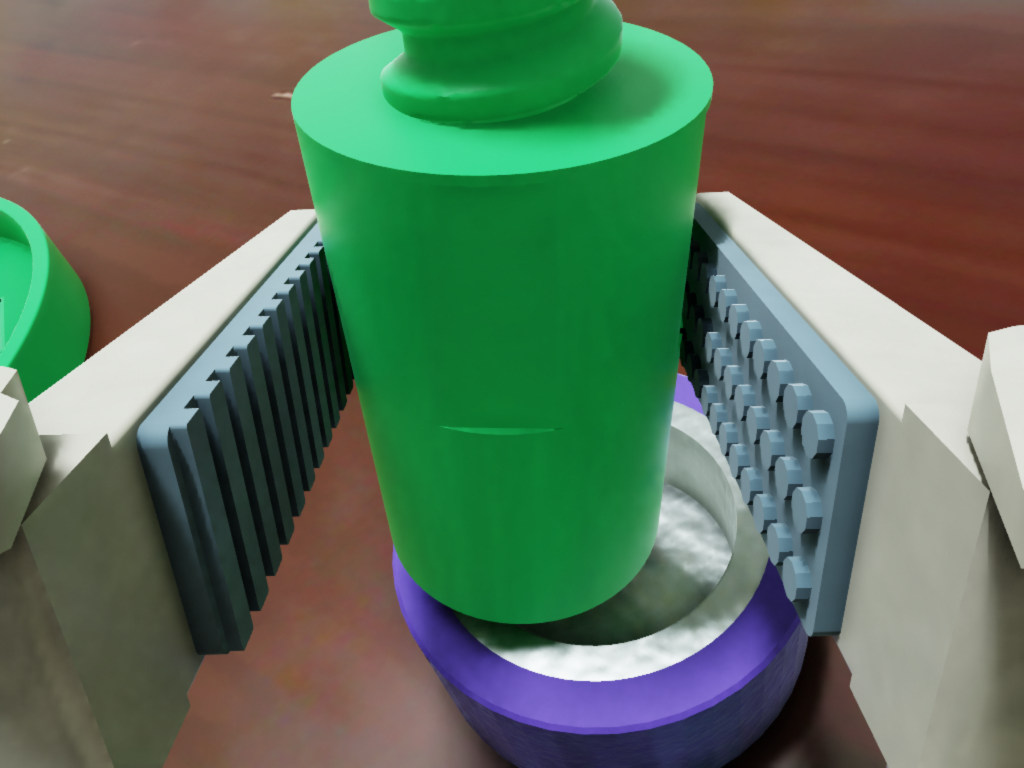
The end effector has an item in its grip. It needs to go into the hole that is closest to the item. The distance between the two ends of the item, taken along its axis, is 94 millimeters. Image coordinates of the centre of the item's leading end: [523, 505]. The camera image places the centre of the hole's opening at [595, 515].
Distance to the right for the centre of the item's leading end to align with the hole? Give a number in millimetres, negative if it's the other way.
10.6
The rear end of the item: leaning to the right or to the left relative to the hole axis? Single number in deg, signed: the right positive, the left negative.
9
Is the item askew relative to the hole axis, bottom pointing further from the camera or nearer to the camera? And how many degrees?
nearer, 3 degrees
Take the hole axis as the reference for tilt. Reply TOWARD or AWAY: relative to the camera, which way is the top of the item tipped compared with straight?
AWAY
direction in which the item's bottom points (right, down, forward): [0.04, 0.75, 0.66]
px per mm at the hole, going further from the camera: 5.2
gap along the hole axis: 5.7 mm
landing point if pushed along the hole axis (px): [530, 525]
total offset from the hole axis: 10.7 mm
